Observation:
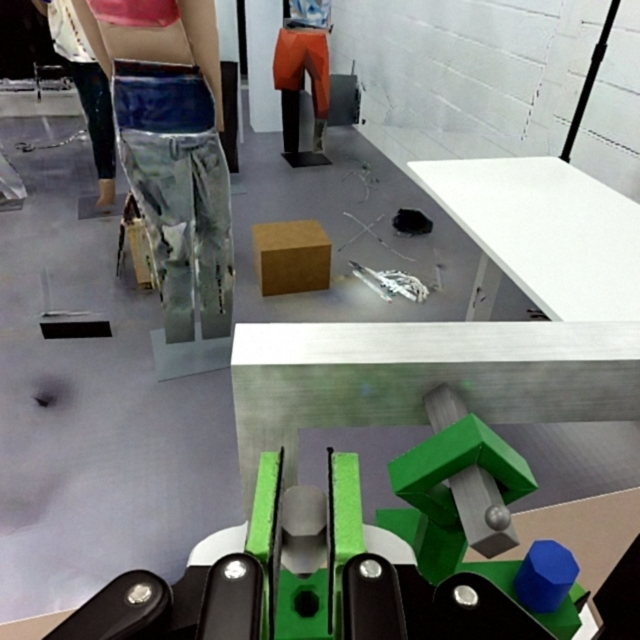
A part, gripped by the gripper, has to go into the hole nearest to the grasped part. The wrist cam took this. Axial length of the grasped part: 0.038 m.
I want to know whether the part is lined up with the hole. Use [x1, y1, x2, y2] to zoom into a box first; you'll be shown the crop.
[210, 470, 380, 640]
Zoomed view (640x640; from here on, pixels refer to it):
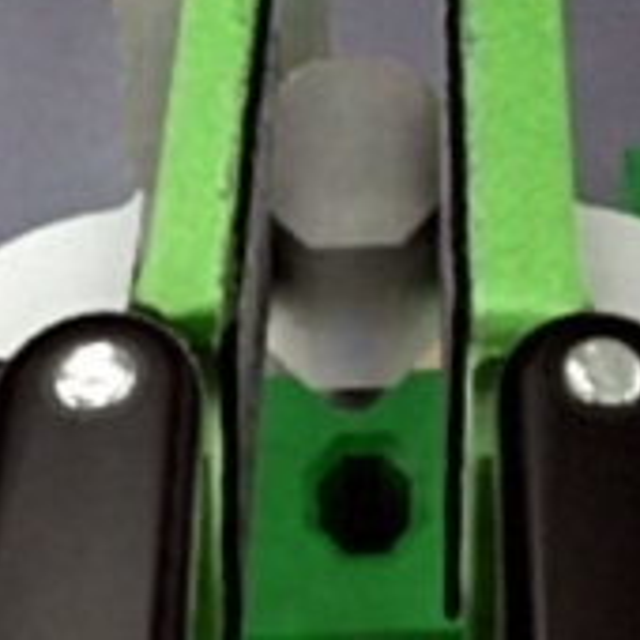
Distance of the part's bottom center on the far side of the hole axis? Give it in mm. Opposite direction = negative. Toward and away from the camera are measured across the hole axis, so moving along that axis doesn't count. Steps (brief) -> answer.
Bottom at (350, 394), hole at (366, 495)
Gap along the axis ≈ 21.5 mm
Pushed straight in, it lands at (346, 512)
Its miss has a component of 17.6 px to the near side
Scale that way ≈ 11.06 px/mm
Offset = 17.6 / 11.06 = 1.6 mm
So: -1.6
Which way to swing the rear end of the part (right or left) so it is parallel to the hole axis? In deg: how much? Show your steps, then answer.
Bottom at (350, 394)
30 mm back along its center line: (351, 205)
If it were straight, that would be at (356, 195)
The difference has a component of 4.1 px left
At about 12.88 px/mm, that's 4.1 / 12.88 = 0.3 mm
Its rear end leans asin(0.3 / 30) = 1° that way, so its bottom points right
So: Right, 1 deg
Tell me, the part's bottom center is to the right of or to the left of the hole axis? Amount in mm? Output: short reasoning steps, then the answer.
Bottom at (350, 394), hole at (366, 495)
Gap along the axis ≈ 21.5 mm
Pushed straight in, it lands at (346, 512)
Its miss has a component of 18.7 px left
Scale that way ≈ 10.65 px/mm
Offset = 18.7 / 10.65 = 1.8 mm
So: Left, 1.8 mm
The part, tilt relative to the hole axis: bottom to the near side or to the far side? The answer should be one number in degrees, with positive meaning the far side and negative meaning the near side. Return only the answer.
+2
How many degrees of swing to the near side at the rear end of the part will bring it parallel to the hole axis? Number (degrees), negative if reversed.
-2
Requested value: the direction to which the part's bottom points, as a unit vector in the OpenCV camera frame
[-0.02, 0.79, 0.61]
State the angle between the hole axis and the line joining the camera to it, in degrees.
25 deg
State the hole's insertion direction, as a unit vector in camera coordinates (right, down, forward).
[-0.03, 0.81, 0.59]
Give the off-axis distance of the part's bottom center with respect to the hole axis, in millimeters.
2.4 mm
